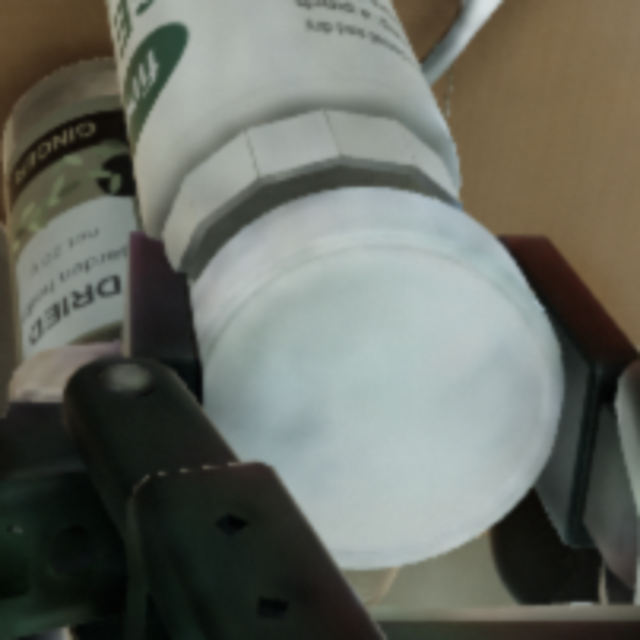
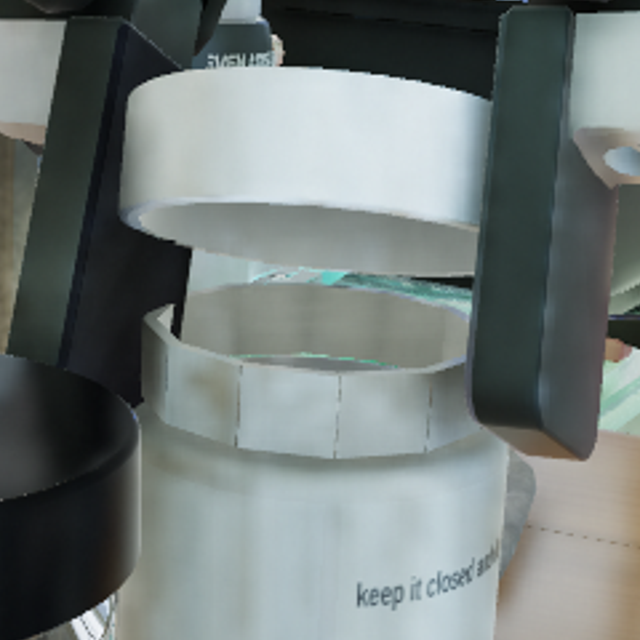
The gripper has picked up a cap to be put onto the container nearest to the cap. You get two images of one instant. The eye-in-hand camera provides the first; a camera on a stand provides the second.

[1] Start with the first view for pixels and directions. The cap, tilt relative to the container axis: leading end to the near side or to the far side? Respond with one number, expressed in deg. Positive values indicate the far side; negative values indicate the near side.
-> 21
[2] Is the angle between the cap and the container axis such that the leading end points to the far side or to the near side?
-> far side
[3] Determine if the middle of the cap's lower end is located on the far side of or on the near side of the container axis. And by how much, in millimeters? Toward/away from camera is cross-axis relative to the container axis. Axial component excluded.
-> far side, 4.4 mm
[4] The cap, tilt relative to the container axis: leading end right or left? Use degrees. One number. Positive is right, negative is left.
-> 0
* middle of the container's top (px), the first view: (323, 268)
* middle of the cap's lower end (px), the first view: (356, 352)
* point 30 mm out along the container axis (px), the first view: (393, 484)
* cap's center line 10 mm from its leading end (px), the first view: (371, 399)
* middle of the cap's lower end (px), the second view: (331, 241)
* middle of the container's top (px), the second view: (323, 324)
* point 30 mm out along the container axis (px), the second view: (341, 28)
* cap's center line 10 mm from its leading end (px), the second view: (340, 142)
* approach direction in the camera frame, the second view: [-0.08, 0.96, 0.28]
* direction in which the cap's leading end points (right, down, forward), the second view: [-0.08, 0.99, -0.09]
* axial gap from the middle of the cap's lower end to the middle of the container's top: 9.7 mm
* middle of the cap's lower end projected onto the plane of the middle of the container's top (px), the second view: (325, 336)
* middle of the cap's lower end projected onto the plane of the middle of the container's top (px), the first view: (336, 290)
